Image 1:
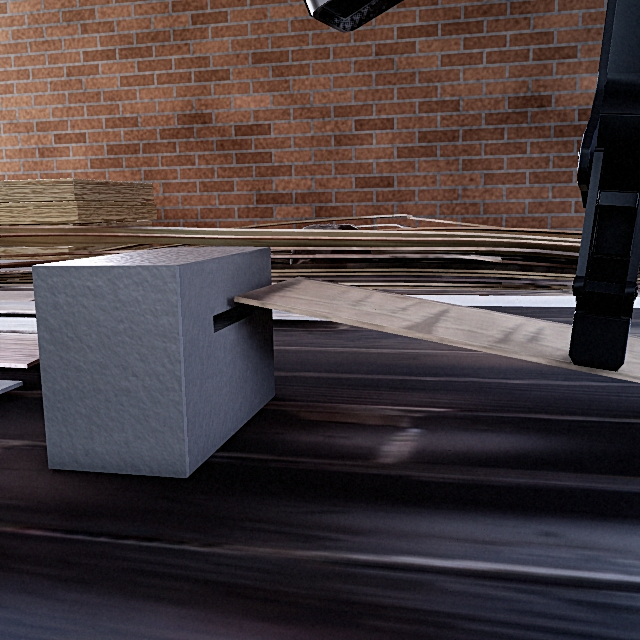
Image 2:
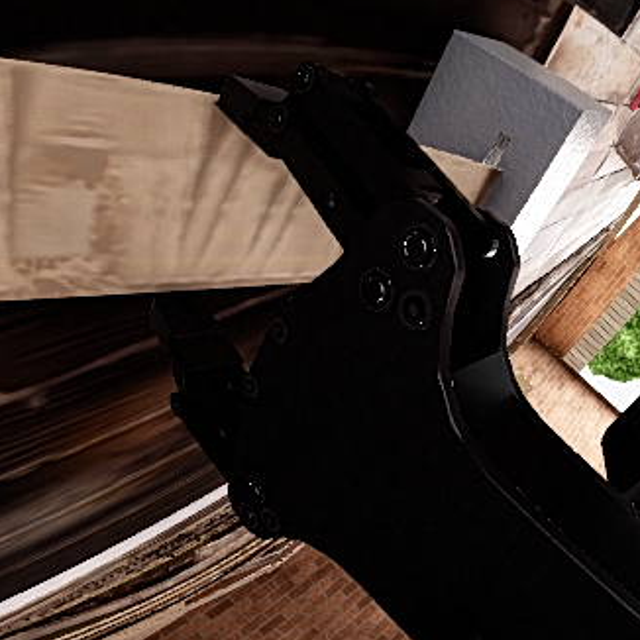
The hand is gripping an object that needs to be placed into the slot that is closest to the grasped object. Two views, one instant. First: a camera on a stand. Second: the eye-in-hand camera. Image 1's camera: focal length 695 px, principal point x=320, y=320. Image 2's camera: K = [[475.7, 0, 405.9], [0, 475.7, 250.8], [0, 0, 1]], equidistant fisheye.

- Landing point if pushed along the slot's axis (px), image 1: x=247, y=287

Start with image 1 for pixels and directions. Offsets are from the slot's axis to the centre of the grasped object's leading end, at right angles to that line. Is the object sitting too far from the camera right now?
Yes

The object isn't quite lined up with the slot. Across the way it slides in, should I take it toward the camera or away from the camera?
toward
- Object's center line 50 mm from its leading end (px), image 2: x=409, y=217

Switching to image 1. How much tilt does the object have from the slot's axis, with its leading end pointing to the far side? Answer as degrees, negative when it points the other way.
10

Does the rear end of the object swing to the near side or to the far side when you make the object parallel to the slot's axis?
Far side
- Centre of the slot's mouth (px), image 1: x=240, y=312

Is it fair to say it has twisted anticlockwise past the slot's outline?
Yes

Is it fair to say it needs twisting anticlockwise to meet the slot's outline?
No
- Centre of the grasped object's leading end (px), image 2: x=469, y=222
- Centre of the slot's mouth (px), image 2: x=475, y=190
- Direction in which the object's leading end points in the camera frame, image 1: [-0.91, -0.18, 0.38]
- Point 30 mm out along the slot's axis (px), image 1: x=303, y=313
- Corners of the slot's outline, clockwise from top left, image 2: x=500, y=131, x=511, y=139, x=451, y=243, x=442, y=235
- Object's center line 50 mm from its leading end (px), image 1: x=368, y=306
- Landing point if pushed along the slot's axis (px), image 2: x=479, y=218

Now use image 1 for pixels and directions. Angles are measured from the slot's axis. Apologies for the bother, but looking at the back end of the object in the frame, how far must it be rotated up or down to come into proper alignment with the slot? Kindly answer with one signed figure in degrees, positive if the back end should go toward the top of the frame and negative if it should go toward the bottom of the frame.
+9°

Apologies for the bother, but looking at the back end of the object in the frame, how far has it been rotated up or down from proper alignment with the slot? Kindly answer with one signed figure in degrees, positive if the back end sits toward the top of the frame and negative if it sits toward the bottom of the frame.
-9°
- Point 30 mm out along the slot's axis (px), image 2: x=443, y=199
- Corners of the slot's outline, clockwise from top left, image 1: x=213, y=316, x=262, y=295, x=262, y=309, x=213, y=333
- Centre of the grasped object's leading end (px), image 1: x=269, y=287

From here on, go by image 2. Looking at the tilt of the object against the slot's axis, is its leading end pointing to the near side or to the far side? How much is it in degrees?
Far side, 4°

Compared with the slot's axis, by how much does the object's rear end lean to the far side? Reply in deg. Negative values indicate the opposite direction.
-4
